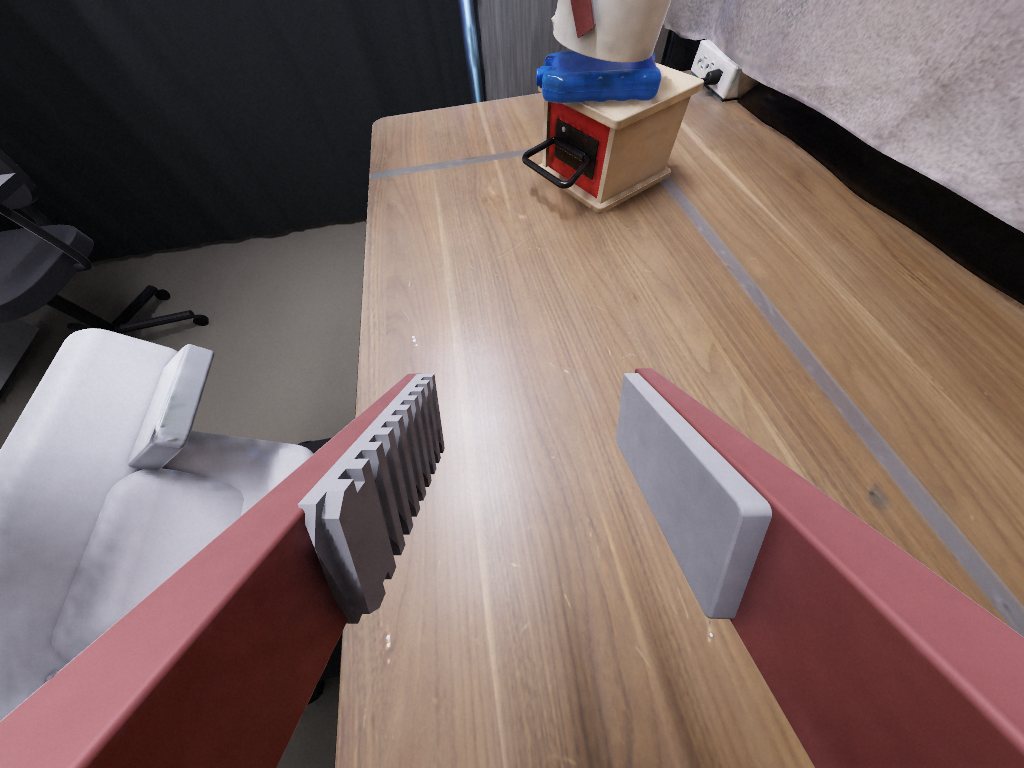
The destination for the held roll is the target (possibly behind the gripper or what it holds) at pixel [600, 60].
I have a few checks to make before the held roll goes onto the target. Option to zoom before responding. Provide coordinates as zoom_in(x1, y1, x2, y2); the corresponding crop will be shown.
zoom_in(510, 0, 710, 200)
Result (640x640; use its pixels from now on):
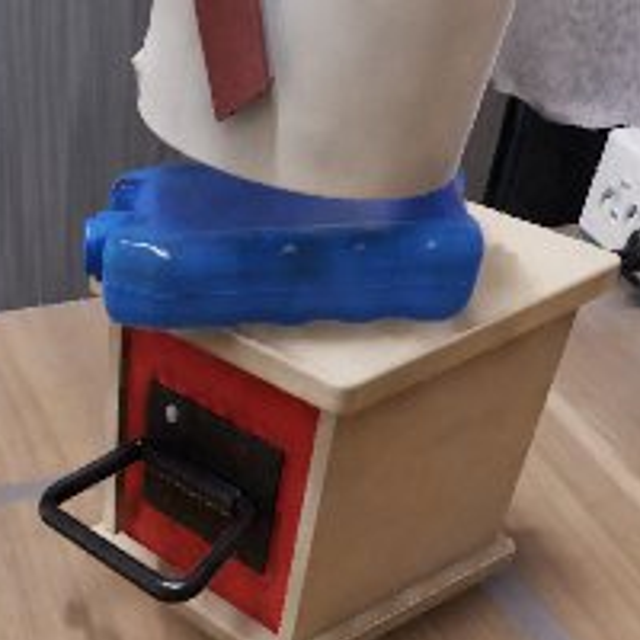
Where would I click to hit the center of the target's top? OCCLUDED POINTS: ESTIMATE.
(289, 193)
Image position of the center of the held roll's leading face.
(294, 132)
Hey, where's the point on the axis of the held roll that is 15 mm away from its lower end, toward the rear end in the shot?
(309, 69)
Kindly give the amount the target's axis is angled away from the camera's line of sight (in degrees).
74
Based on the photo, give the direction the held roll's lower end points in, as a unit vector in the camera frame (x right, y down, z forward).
[-0.10, 0.46, 0.88]
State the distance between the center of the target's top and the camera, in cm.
54.0 cm
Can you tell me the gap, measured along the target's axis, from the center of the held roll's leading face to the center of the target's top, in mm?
14.3
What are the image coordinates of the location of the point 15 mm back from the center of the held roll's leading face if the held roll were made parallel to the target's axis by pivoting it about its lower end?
(303, 69)
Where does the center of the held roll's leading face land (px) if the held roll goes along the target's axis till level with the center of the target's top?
(286, 187)
